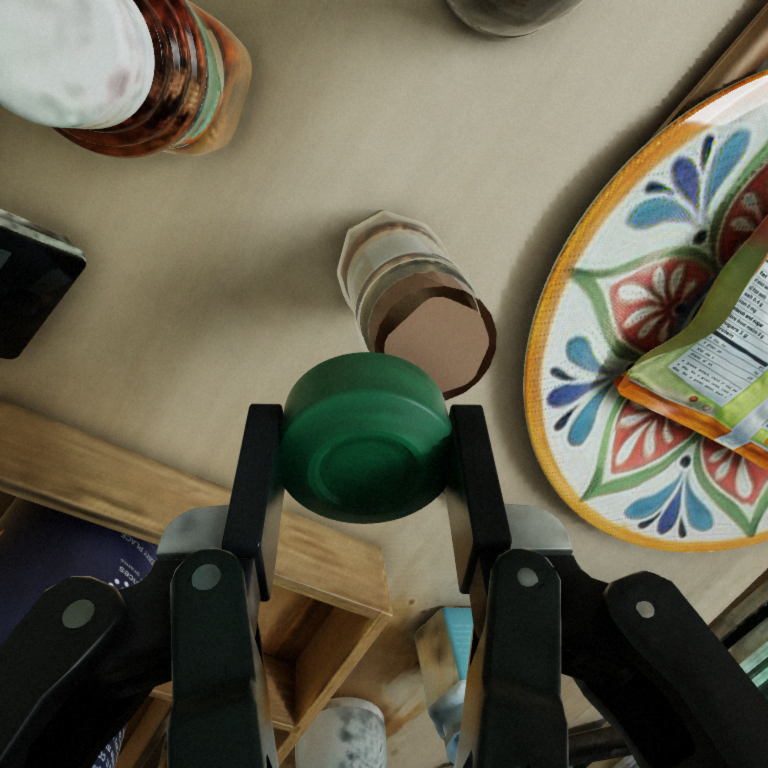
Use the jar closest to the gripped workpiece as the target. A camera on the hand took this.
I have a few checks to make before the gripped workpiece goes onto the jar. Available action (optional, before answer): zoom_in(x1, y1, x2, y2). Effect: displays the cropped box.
zoom_in(150, 240, 520, 610)
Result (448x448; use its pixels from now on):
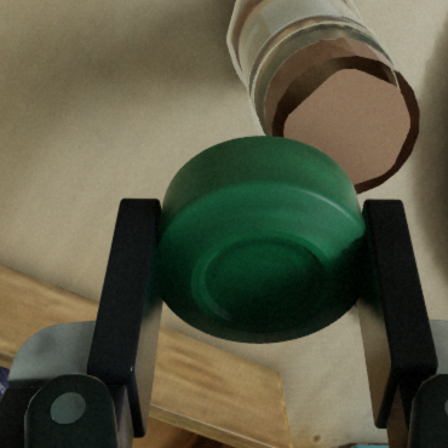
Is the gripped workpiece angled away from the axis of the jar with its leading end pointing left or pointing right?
Right
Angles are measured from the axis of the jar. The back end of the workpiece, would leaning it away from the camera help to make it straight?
No
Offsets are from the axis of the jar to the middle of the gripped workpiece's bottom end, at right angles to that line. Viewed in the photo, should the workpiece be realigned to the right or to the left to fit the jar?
Right
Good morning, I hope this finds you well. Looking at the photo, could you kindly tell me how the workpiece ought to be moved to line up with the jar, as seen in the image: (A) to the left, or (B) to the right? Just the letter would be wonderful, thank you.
B
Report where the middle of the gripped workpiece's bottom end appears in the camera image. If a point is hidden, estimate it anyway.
x=260, y=217
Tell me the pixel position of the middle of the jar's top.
x=348, y=132
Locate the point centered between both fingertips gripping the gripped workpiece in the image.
x=262, y=228
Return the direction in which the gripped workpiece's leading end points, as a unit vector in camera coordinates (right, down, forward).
[-0.05, -0.59, 0.81]
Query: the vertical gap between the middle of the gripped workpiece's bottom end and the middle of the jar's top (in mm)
23 mm
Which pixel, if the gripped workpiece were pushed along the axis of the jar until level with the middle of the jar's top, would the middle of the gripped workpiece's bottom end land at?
x=251, y=169
